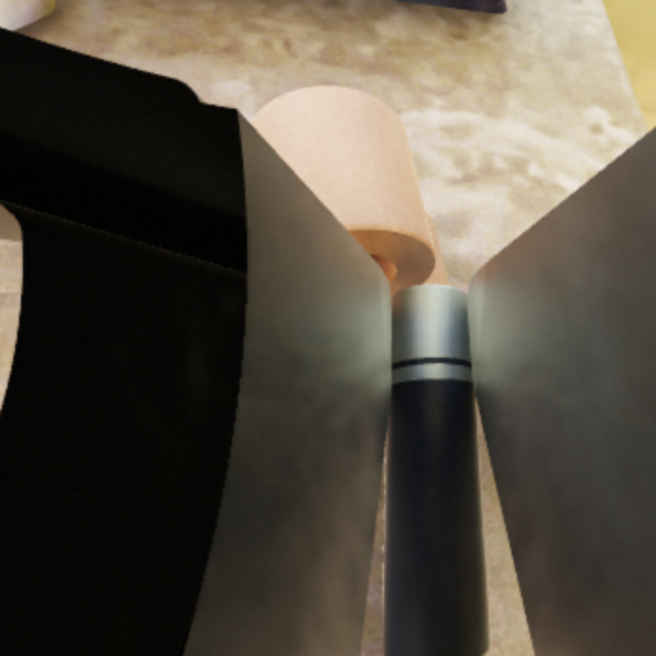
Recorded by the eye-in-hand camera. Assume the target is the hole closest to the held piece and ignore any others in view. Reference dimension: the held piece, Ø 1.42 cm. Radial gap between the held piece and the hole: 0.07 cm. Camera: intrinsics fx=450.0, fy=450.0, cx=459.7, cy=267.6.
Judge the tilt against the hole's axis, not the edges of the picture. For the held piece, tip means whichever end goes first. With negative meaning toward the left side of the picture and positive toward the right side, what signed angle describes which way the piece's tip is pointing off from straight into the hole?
+11°

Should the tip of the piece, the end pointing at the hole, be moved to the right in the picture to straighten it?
No

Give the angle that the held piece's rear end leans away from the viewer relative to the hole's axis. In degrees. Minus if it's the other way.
1

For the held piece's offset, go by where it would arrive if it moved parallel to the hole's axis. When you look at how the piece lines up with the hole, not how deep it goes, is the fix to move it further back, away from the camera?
No

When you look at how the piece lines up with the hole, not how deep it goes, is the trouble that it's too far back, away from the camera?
Yes

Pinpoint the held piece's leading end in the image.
(429, 293)

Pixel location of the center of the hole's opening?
(349, 277)

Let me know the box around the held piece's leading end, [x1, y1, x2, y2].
[389, 276, 469, 307]

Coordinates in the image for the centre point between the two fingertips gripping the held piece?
(425, 306)

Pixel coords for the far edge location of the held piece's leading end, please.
(429, 307)

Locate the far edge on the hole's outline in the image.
(356, 296)

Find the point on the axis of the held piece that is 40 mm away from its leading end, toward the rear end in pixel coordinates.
(435, 564)

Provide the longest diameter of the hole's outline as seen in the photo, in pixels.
97 px

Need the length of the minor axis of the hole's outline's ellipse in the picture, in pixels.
43 px

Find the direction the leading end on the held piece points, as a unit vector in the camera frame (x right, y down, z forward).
[-0.05, -0.90, 0.43]

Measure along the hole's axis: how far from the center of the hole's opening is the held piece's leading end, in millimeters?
3.5 mm

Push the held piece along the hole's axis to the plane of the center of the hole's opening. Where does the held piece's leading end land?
(425, 275)

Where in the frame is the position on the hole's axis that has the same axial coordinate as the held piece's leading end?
(352, 296)

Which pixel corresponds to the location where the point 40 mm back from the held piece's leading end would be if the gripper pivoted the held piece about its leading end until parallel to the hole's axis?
(489, 555)
